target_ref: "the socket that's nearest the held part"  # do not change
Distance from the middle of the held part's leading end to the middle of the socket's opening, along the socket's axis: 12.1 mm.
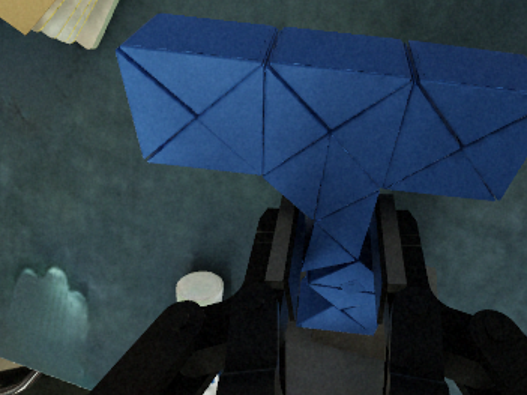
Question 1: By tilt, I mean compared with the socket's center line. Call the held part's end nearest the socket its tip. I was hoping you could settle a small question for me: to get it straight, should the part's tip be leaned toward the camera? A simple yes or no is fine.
Yes
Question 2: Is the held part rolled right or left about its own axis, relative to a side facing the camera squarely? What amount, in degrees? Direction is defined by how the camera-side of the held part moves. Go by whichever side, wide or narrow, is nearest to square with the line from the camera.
Right, 10°
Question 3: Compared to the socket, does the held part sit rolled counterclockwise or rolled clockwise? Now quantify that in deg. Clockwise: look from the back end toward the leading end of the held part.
Counterclockwise, 8°
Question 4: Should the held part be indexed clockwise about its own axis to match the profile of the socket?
Yes
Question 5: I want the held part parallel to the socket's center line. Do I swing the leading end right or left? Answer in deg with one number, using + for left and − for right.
1
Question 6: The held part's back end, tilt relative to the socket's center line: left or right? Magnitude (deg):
Left, 1°
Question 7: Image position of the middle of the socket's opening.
[361, 304]
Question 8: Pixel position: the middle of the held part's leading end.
[338, 285]
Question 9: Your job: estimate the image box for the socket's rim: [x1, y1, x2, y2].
[310, 256, 402, 365]
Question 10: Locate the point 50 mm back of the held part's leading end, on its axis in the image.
[354, 212]
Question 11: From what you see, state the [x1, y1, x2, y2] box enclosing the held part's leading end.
[299, 242, 375, 337]
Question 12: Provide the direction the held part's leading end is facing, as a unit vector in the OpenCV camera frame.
[-0.09, 0.75, 0.66]
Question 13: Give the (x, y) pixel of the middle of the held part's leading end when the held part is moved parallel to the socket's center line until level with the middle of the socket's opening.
[334, 300]
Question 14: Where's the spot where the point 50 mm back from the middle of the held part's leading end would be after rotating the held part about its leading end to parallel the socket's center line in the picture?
[359, 204]
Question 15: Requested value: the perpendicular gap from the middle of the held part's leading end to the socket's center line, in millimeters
13 mm
